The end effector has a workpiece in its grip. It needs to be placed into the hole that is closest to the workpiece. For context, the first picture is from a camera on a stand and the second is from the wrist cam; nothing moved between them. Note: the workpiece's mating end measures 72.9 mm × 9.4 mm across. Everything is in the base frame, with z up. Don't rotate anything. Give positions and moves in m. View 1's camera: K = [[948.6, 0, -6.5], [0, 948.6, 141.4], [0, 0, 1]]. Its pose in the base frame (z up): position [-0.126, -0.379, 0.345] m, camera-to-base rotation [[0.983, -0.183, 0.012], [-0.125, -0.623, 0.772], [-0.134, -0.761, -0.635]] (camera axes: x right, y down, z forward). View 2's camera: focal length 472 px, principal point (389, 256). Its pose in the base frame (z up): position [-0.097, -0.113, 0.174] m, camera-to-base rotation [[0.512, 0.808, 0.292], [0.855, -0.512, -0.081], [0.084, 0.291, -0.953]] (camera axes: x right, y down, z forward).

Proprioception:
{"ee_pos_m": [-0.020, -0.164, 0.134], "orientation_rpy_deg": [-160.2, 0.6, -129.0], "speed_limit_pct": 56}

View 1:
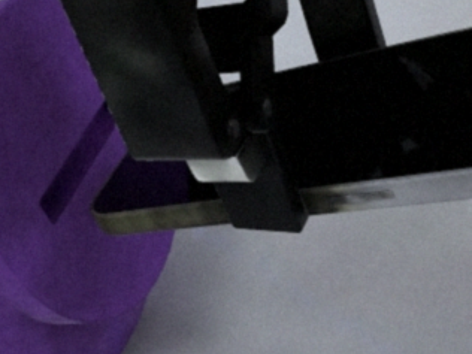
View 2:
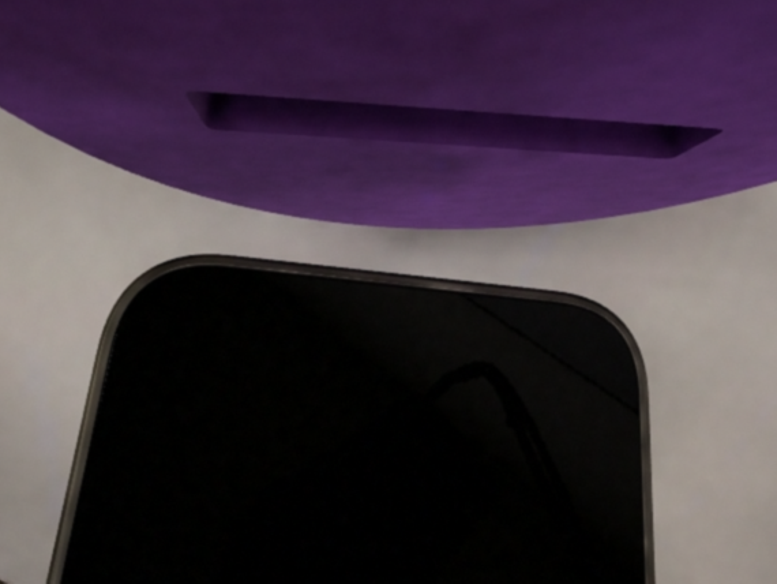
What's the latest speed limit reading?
56%

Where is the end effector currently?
[-0.020, -0.164, 0.134]

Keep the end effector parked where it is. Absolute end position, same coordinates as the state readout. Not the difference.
[-0.020, -0.164, 0.134]
